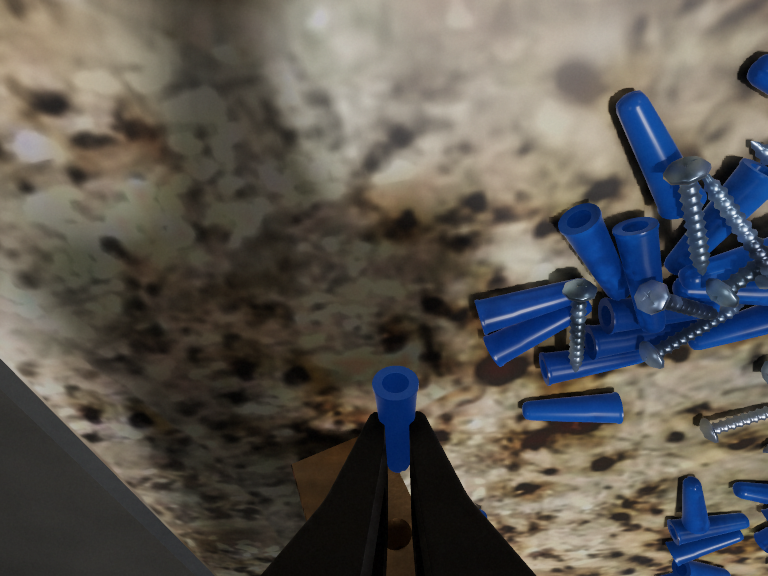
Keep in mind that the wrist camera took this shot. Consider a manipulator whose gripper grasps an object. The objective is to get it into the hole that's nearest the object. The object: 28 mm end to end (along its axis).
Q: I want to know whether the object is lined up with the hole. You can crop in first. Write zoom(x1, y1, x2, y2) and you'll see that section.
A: zoom(300, 326, 550, 576)
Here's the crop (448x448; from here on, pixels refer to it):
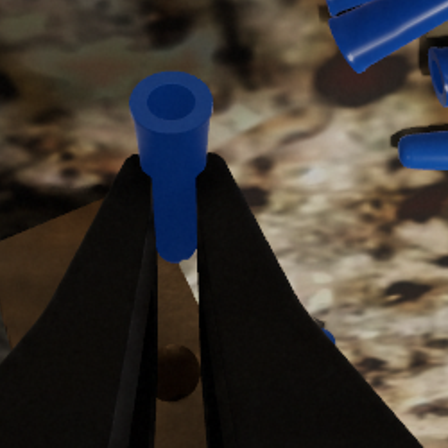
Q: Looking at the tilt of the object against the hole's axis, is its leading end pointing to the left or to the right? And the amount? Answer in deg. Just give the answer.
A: 5 deg left
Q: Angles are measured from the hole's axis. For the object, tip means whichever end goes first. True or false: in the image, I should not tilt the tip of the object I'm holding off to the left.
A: True
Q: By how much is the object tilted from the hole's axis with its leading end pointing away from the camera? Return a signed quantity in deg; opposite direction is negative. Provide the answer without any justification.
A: 0
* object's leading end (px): [176, 249]
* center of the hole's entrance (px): [172, 372]
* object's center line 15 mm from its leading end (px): [173, 175]
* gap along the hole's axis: 33 mm
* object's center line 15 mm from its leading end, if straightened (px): [162, 178]
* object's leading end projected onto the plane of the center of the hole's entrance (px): [199, 369]
